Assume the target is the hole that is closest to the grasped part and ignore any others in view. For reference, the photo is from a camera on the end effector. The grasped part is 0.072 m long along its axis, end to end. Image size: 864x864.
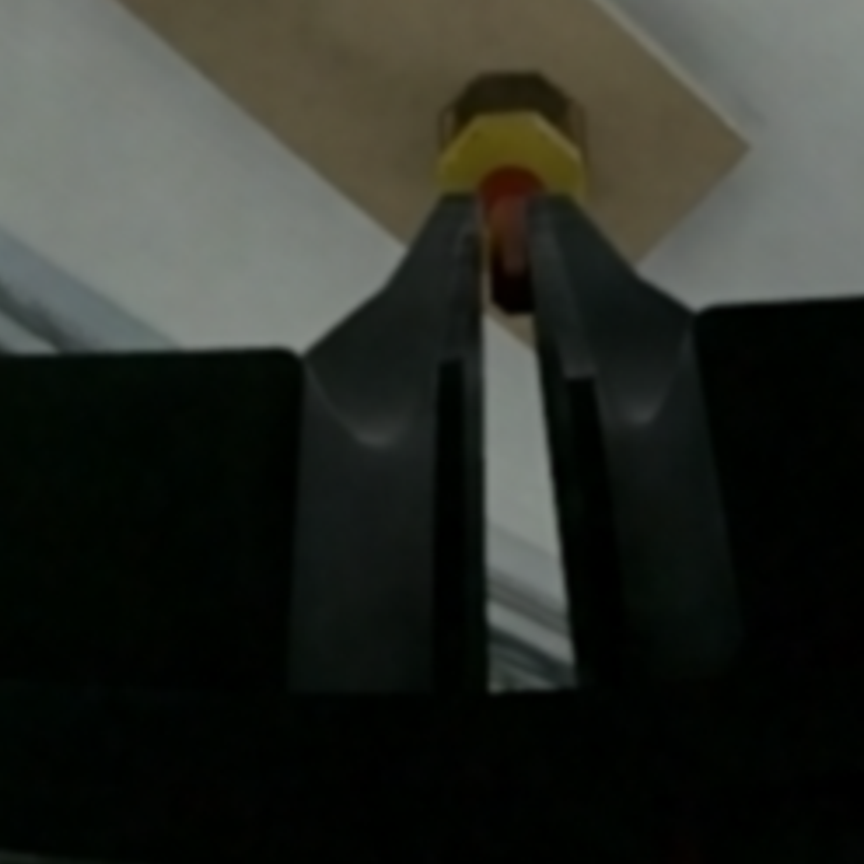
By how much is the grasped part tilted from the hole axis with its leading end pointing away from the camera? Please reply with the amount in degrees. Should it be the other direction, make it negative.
+4
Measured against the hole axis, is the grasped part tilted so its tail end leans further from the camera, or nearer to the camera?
nearer
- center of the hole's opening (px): [512, 141]
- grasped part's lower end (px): [509, 157]
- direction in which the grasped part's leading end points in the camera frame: [-0.07, -0.21, 0.98]
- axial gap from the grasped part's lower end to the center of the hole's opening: 12.3 mm
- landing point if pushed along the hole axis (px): [508, 137]
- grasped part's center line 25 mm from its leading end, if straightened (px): [511, 204]
